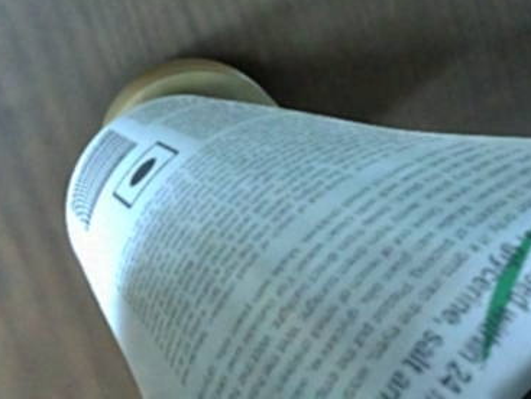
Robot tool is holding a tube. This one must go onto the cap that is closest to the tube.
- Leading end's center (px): (178, 198)
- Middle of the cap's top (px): (200, 164)
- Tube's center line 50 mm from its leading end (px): (250, 240)
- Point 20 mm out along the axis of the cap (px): (210, 188)
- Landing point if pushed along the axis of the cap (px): (174, 185)
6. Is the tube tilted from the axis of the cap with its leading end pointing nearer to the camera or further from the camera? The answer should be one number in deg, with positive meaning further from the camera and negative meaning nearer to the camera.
5
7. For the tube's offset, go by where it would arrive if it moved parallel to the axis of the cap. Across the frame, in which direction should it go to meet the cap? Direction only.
right
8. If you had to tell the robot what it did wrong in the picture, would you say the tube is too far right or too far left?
I'd say it's too far left.
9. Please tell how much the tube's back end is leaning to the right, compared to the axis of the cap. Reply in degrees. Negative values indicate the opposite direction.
12
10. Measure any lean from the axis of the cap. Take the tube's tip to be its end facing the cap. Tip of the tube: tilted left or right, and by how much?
Left by 12°
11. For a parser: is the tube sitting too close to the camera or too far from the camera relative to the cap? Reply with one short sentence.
It is too far from the camera.
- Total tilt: 13 degrees
